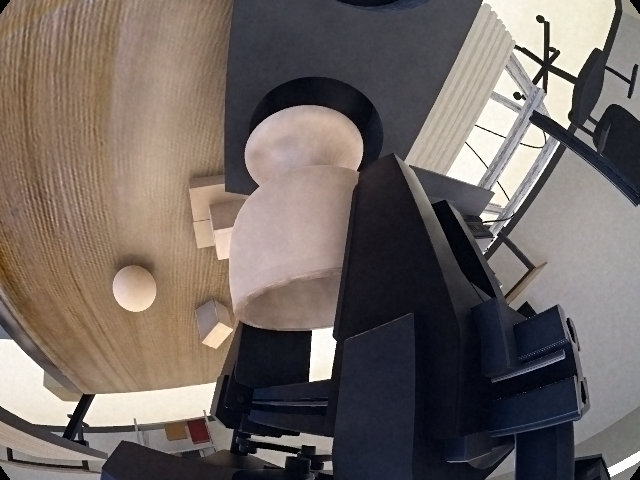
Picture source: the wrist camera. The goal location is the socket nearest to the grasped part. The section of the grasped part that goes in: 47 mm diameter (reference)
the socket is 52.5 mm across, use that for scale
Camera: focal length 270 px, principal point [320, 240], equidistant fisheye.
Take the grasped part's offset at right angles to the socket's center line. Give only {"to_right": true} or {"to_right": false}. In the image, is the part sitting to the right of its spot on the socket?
{"to_right": false}

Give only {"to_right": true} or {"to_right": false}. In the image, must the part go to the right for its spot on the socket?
{"to_right": true}

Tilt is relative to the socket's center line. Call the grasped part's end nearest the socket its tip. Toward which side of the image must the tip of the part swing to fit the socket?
Right

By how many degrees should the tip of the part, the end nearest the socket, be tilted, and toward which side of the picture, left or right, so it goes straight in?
11° to the right

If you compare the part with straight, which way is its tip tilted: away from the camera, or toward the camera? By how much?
Toward the camera, 6 degrees

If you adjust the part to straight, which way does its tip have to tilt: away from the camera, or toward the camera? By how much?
Away from the camera, 6 degrees

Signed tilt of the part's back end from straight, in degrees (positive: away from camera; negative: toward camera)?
+6°

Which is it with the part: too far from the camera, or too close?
Too far from the camera, 1 mm.

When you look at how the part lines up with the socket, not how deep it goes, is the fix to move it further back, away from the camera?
No

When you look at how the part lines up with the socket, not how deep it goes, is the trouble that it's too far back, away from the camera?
Yes
